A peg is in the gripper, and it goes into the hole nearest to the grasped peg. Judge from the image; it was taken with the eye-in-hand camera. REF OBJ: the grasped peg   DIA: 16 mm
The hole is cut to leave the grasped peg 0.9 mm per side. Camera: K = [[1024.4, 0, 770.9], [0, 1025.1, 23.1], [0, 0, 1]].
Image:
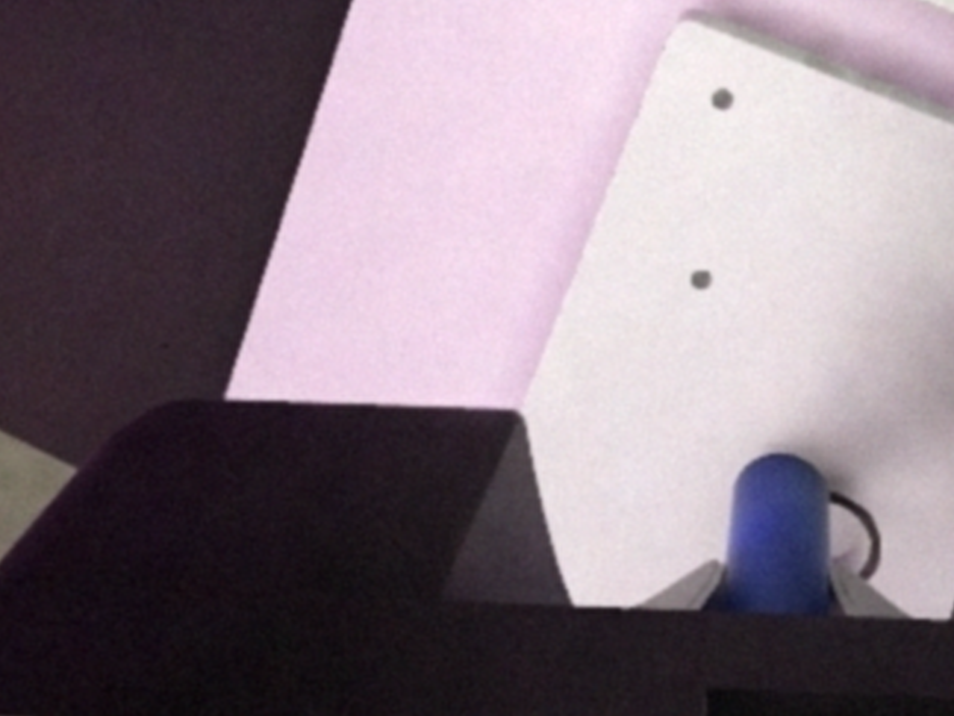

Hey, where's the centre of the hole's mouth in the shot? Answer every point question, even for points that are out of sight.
(816, 548)
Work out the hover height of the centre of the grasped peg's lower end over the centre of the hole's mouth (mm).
1.7
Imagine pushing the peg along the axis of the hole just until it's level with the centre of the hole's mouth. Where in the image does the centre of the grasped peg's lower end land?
(780, 488)
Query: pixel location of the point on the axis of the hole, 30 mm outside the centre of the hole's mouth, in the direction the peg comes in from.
(823, 700)
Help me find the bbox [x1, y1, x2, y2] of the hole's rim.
[763, 501, 869, 593]
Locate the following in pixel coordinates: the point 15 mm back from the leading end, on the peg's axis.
(778, 556)
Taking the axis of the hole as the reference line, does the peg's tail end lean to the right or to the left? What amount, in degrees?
1 degree left
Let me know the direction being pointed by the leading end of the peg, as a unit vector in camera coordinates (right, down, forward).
[0.03, -0.16, 0.99]
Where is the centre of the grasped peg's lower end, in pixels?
(780, 495)
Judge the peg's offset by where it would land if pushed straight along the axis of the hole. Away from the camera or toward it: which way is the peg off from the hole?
toward
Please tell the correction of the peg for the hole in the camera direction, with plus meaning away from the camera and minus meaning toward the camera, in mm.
+11.5 mm
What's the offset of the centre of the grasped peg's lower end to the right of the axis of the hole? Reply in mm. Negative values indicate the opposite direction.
-5.9
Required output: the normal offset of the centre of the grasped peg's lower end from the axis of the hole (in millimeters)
12.9
